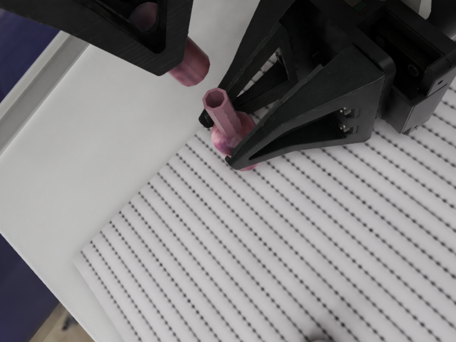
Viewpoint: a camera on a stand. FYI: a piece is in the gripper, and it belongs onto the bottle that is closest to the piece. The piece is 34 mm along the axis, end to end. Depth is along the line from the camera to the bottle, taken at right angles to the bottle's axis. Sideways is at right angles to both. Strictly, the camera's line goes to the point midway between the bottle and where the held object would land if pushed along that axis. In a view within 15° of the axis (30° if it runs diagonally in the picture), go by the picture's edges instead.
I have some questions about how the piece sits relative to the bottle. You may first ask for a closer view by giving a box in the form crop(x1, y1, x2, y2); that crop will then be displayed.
crop(100, 0, 270, 170)
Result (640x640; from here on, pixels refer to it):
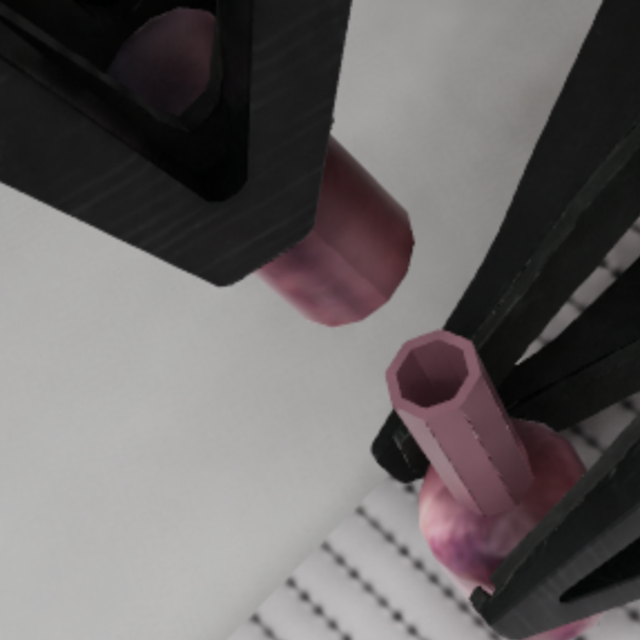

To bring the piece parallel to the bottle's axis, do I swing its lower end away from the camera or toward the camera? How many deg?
toward, 1°

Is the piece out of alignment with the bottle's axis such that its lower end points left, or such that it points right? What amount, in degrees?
right, 11°

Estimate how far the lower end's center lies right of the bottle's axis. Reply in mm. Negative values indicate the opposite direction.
-1.3

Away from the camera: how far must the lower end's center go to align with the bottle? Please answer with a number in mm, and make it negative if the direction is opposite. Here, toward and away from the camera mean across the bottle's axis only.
-7.2

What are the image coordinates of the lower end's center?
[354, 263]

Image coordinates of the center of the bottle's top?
[432, 373]

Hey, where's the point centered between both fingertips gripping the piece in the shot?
[207, 167]

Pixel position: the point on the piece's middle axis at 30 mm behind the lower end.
[182, 102]

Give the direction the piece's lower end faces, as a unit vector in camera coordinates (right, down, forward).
[0.42, 0.20, 0.89]

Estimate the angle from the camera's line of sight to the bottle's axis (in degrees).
36°

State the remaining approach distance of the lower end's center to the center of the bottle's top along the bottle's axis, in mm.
15.4 mm

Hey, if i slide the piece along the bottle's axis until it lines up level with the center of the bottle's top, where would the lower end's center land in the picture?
[398, 337]
